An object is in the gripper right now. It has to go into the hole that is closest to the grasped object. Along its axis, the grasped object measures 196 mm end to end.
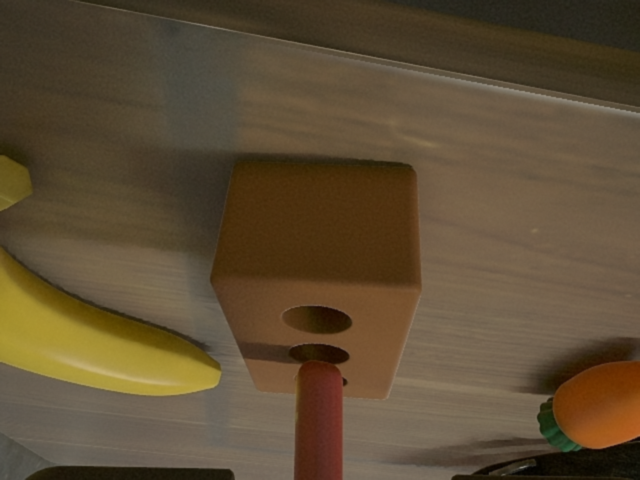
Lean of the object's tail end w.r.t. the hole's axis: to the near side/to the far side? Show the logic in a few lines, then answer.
If it were straight, the object would be seen about 71° from end-on
It's seen about 67° from end-on
Its tail end leans 71 - 67 = 4° to the near side, so its leading end points to the far side
Final answer: Near side
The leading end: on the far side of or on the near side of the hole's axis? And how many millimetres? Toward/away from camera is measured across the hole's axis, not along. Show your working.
Leading end at (319, 363), hole at (318, 354)
Gap along the axis ≈ 2.3 mm
Pushed straight in, it lands at (319, 357)
Its miss has a component of 2.2 px to the far side
Scale that way ≈ 1.06 px/mm
Offset = 2.2 / 1.06 = 2.1 mm
Final answer: Far side, 2.1 mm
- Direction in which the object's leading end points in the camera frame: [0.09, -0.80, 0.59]
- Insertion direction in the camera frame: [0.07, -0.84, 0.54]
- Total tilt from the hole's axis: 4 degrees
